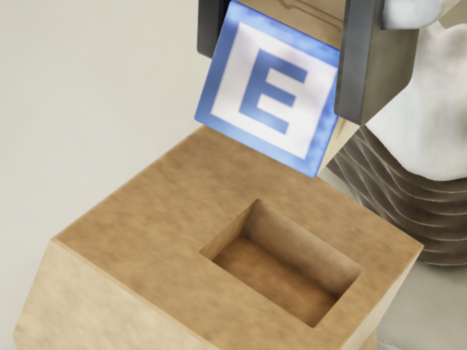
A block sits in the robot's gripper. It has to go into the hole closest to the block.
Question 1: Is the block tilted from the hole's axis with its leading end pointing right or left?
Right
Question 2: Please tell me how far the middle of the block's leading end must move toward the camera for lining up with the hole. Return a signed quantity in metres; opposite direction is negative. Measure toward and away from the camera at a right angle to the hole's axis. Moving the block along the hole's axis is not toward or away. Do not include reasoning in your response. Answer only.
0.005
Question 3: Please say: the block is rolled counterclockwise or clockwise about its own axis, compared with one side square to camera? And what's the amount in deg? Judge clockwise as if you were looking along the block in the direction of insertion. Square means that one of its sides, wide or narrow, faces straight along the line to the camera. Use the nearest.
13° clockwise
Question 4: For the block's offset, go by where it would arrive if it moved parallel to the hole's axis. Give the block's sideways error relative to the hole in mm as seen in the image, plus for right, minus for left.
-15 mm
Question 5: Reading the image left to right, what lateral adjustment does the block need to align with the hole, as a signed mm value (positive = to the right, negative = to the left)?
+15 mm
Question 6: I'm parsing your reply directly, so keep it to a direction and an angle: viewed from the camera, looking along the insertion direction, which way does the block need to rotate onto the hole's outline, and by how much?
clockwise 3°
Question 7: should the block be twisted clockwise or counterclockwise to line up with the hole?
clockwise
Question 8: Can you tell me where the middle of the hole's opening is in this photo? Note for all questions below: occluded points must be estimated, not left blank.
(284,260)
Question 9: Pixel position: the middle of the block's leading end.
(278,124)
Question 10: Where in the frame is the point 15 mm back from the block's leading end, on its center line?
(298,67)
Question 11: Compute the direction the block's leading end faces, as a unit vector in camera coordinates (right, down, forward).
[-0.29, 0.79, 0.53]
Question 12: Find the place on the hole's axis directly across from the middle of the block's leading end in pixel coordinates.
(334,164)
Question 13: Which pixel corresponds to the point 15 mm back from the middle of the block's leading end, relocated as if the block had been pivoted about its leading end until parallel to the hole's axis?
(304,70)
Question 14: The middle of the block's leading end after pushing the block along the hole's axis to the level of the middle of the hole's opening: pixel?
(231,220)
